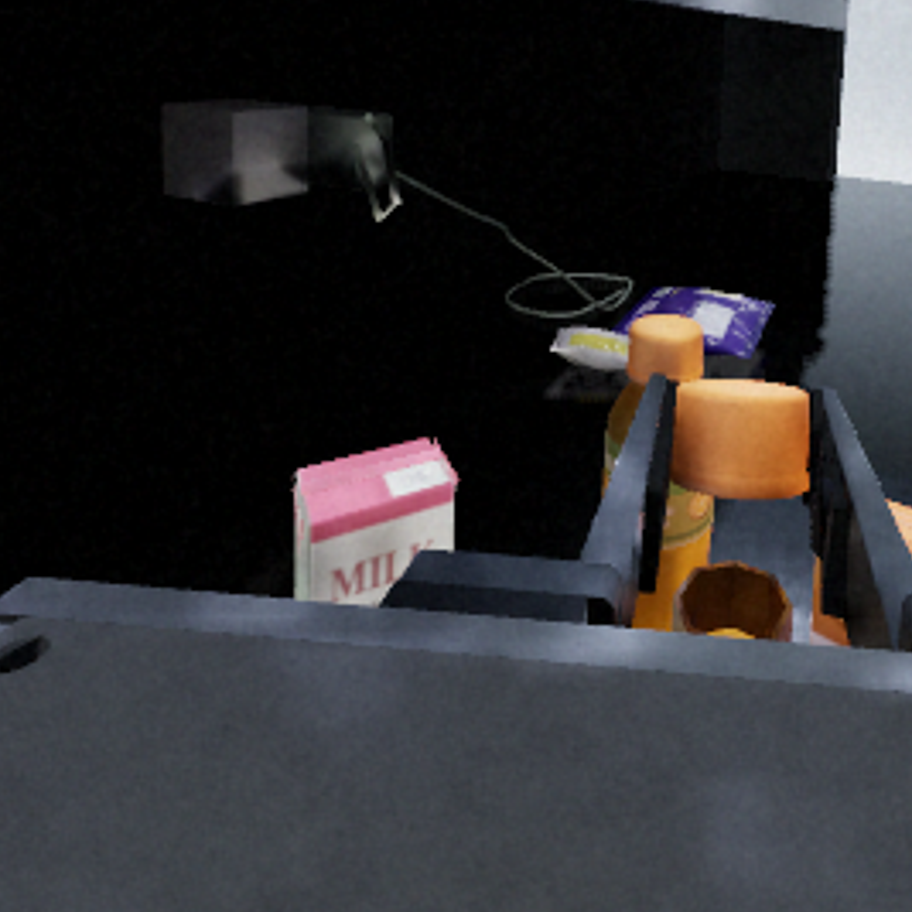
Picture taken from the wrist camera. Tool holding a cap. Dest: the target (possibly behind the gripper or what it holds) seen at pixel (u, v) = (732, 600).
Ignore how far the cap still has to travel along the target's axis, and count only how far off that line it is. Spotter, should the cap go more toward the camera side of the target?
Yes
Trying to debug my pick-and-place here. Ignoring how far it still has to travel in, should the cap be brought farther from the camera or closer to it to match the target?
Closer
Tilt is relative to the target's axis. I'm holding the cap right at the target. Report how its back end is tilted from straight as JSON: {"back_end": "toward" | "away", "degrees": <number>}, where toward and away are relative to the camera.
{"back_end": "away", "degrees": 18}
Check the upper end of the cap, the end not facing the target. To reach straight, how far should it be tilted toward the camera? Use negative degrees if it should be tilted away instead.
18°
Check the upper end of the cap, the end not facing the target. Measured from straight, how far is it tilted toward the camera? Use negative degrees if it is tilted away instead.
-18°
